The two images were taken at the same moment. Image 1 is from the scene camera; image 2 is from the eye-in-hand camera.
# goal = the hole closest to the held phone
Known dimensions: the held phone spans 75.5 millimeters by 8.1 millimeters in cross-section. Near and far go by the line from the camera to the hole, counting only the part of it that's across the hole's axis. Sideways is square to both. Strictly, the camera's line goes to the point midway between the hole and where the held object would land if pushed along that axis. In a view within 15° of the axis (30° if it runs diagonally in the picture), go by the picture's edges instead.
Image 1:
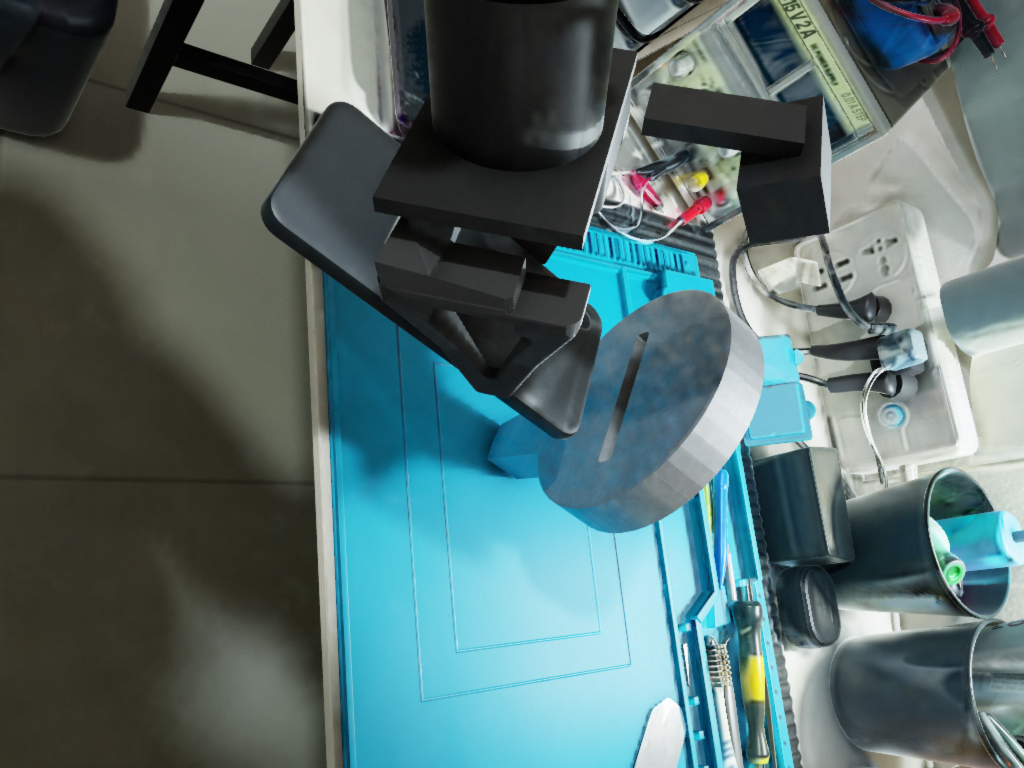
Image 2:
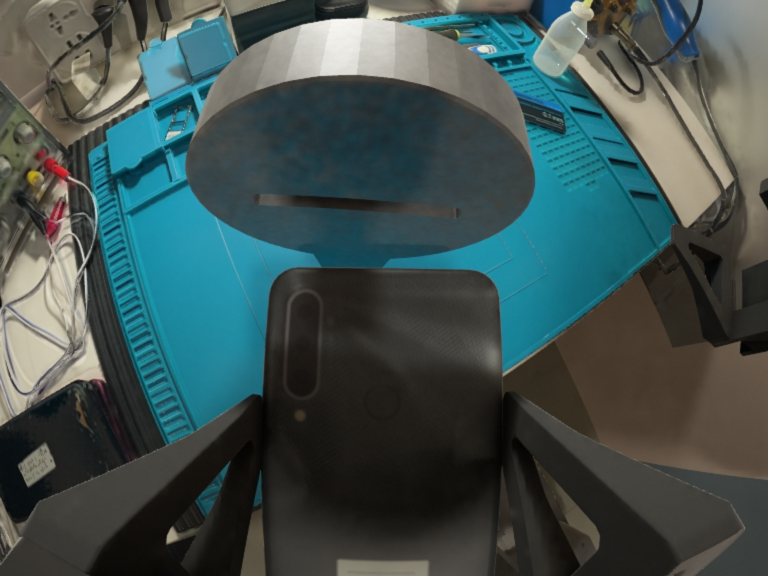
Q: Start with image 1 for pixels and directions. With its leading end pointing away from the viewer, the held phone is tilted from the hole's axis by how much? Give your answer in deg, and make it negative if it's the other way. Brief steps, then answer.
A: If it were straight, the held phone would be seen about 63° from end-on
It's seen about 62° from end-on
Its back end leans 63 - 62 = 1° toward the viewer, so its leading end points away from the viewer
Answer: 1
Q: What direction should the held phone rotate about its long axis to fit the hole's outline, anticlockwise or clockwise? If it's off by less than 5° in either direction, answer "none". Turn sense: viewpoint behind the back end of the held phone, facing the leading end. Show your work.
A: Across its leading end, its midline runs from [573, 437] to [600, 326]
Matched to the hole, that would run from [567, 440] to [605, 324]
So it's rolled about 7° anticlockwise
Answer: Clockwise
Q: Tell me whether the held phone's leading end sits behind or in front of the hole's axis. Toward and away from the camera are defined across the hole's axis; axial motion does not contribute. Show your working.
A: Image 1: leading end at [587, 379], hole at [624, 393]
Image 2: leading end at [384, 269], hole at [358, 204]
Let g be the gap along the axis, d the offset away from image 1's camera, and s the offset downward in image 1
s ≈ 5.5 mm
In image 1 it looks 17.1 mm out along the axis: 0.87 g + 0.49 d = 17.1
In image 2 it looks 9.9 mm across the axis (right is positive): -0.64 d + 0.77 s = 9.9
Solving: g = 24.6 mm, d = -8.9 mm
Answer: In front
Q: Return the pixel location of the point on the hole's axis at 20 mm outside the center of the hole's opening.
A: [595, 370]
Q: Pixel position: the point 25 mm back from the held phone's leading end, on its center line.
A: [548, 348]
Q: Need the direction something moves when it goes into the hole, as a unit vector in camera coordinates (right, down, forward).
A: [0.74, 0.55, 0.39]
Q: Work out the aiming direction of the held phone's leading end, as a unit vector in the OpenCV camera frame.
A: [0.73, 0.55, 0.41]
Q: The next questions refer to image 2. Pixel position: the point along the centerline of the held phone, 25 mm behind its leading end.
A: [383, 345]
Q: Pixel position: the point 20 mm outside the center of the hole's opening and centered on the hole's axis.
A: [354, 257]
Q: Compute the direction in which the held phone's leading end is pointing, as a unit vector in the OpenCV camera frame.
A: [0.02, -0.96, 0.26]
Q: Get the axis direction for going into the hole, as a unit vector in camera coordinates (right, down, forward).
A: [0.03, -0.97, 0.25]
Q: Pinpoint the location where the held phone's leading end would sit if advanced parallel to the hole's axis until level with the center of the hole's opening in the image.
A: [386, 202]
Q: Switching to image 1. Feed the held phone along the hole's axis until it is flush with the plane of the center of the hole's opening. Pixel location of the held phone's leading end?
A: [624, 408]
